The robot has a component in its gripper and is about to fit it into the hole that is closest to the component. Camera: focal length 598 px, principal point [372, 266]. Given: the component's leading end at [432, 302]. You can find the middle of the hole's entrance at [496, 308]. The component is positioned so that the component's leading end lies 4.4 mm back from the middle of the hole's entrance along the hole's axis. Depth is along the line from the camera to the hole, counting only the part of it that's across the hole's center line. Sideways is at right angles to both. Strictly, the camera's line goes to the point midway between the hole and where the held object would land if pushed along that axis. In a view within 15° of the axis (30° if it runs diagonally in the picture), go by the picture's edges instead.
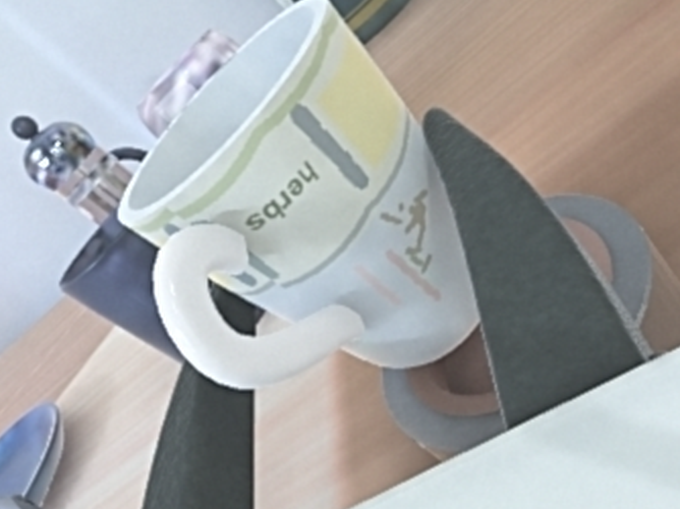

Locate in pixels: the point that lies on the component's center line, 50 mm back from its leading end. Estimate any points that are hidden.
[324, 203]
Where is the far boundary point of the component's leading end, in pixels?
[404, 272]
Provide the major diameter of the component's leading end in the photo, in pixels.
150 px
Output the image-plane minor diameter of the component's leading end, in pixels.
91 px
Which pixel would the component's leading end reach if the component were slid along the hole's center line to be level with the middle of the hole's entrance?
[440, 310]
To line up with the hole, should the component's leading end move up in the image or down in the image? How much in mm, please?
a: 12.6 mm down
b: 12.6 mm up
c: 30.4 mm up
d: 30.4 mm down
b
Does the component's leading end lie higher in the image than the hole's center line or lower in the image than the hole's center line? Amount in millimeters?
Lower, 12.6 mm
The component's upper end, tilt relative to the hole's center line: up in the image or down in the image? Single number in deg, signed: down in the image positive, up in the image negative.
1
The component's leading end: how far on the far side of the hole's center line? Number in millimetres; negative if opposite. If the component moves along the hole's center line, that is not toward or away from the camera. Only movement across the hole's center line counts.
19.2
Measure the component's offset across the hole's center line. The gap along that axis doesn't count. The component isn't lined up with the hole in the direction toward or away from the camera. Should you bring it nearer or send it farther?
Nearer
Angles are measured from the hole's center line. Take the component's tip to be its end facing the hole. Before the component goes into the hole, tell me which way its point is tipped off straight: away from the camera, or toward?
Away
